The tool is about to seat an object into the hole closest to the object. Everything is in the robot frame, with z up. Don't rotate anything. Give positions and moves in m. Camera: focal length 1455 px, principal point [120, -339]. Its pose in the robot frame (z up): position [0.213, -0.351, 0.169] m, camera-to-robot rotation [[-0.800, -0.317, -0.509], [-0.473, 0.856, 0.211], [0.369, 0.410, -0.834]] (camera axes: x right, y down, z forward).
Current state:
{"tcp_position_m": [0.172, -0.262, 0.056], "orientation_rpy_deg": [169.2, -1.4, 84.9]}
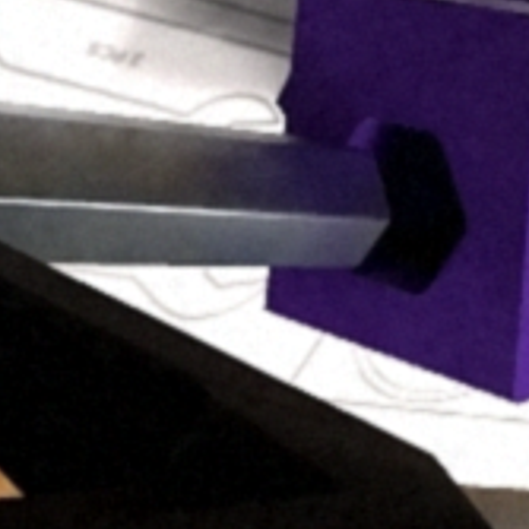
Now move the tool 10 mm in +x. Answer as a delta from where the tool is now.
[0.010, 0.000, 0.000]
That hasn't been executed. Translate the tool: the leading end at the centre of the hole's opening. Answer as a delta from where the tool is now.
[-0.005, -0.004, 0.004]
